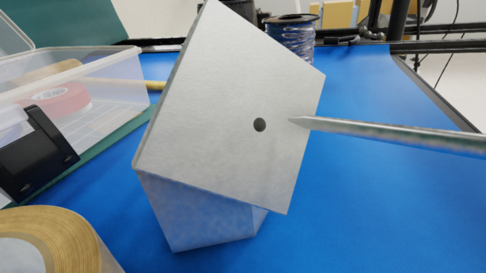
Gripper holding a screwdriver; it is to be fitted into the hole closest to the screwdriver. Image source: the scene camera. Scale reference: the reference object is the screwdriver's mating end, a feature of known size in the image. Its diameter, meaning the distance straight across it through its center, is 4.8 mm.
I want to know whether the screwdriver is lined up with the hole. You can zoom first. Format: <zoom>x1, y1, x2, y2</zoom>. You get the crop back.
<zoom>230, 50, 350, 170</zoom>
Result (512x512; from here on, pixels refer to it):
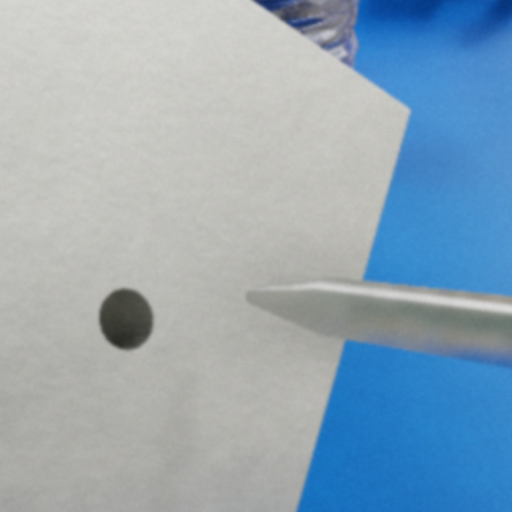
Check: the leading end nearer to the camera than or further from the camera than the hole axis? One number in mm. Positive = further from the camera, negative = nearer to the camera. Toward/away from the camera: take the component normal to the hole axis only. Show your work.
Leading end at (251, 295), hole at (126, 319)
Gap along the axis ≈ 6.8 mm
Pushed straight in, it lands at (206, 303)
Its miss has a component of 81.5 px further from the camera
Scale that way ≈ 9.08 px/mm
Offset = 81.5 / 9.08 = 9.0 mm
=> 9.0
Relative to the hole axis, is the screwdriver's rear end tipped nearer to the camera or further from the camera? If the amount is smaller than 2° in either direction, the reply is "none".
Further
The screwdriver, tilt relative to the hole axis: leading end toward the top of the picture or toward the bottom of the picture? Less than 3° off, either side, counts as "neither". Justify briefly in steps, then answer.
Leading end at (251, 295)
20 mm back along its center line: (442, 322)
If it were straight, that would be at (430, 265)
The difference has a component of 58.1 px toward the bottom of the picture
At about 14.07 px/mm, that's 58.1 / 14.07 = 4.1 mm
Its rear end leans asin(4.1 / 20) = 12° that way, so its leading end points toward the top of the picture
=> Up
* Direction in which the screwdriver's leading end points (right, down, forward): [-0.51, -0.16, 0.85]
